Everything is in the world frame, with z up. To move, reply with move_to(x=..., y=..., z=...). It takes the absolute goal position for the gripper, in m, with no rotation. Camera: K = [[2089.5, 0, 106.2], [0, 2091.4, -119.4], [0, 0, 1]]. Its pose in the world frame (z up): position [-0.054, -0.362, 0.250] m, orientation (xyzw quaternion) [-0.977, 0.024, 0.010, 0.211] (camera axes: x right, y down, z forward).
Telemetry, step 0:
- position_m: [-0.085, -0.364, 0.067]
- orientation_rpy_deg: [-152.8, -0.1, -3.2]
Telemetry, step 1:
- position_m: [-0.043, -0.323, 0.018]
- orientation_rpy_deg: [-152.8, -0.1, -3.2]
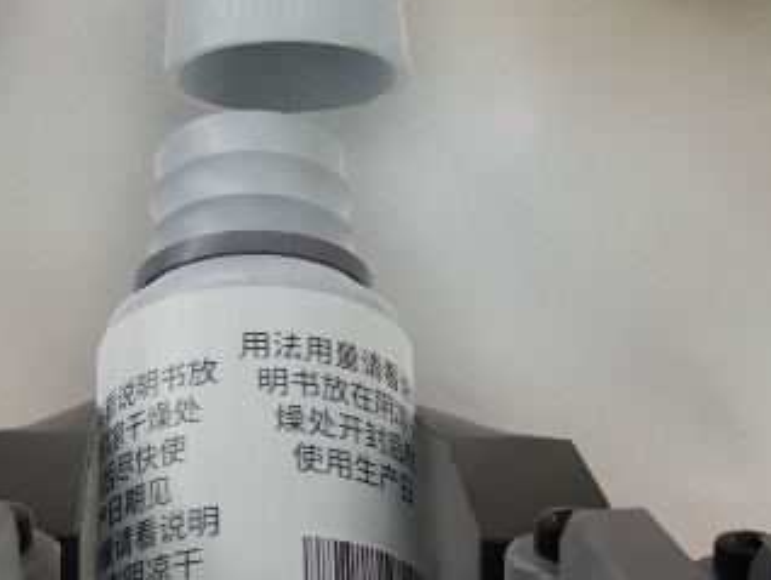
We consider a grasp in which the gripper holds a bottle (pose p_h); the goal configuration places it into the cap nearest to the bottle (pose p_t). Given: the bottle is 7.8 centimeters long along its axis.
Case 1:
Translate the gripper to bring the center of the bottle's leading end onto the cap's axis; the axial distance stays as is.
move_to(x=-0.039, y=-0.323, z=0.018)
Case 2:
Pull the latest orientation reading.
[-152.8, -0.1, -3.2]
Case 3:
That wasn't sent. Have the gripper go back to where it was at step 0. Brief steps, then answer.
Now at [-0.043, -0.323, 0.018]
Move by [-0.042, -0.041, 0.049]
x: -0.043 - 0.042 = -0.085
y: -0.323 - 0.041 = -0.364
z: 0.018 + 0.049 = 0.067
So: move_to(x=-0.085, y=-0.364, z=0.067)
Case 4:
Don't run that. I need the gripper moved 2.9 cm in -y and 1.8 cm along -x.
move_to(x=-0.061, y=-0.352, z=0.018)
